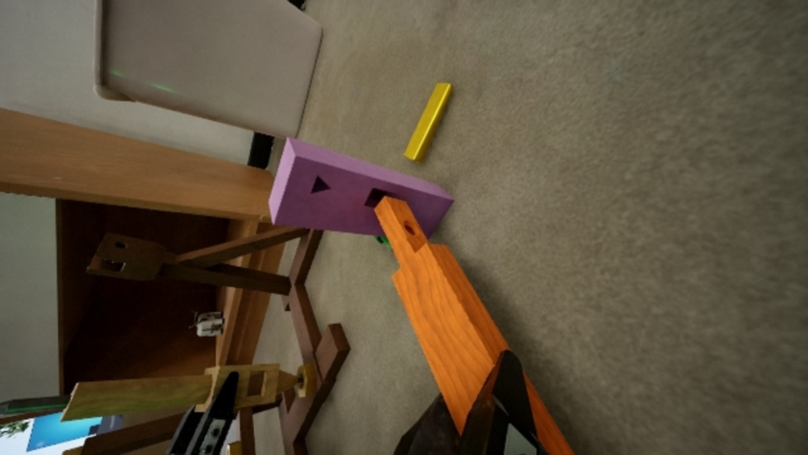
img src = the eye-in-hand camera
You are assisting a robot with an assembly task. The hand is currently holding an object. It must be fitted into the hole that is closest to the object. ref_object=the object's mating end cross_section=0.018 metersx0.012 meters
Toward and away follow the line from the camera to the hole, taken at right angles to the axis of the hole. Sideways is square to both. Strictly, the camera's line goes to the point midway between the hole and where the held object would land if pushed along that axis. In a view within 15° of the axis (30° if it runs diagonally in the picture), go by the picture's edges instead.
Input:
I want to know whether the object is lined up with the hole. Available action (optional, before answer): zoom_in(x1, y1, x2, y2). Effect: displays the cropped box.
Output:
zoom_in(310, 160, 450, 300)
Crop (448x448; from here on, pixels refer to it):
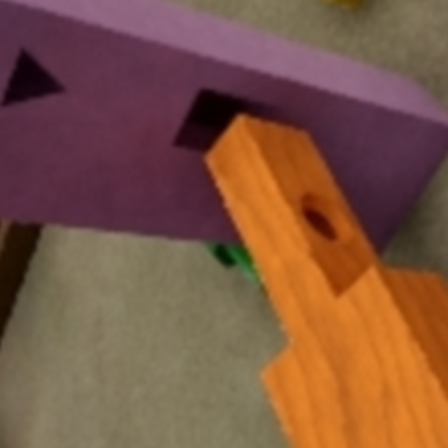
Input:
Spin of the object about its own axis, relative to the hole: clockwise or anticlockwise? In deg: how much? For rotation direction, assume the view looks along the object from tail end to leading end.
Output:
4° clockwise
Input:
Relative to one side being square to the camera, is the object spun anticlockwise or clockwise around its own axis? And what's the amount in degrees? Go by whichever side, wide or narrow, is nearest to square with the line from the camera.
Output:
35° anticlockwise
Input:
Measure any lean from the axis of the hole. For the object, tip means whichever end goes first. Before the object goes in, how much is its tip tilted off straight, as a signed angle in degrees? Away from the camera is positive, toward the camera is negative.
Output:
-9°
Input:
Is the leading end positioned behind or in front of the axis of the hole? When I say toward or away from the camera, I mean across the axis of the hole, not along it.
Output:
Behind
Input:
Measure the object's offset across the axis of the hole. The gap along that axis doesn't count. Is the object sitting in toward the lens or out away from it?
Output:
out
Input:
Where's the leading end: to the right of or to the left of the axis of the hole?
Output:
Right
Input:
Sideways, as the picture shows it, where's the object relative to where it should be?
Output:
Too far right
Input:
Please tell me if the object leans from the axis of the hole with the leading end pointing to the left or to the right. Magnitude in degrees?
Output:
7° right
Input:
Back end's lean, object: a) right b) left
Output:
b
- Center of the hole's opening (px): [227, 126]
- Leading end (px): [256, 144]
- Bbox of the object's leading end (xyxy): [203, 112, 307, 171]
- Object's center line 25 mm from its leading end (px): [308, 244]
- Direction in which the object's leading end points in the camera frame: [-0.40, -0.76, 0.52]
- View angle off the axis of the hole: 41°
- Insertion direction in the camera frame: [-0.45, -0.61, 0.65]
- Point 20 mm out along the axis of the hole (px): [271, 187]
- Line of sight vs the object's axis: 53°
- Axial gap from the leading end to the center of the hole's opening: 0.0033 m
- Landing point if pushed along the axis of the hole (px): [249, 134]
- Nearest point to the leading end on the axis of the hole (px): [234, 135]
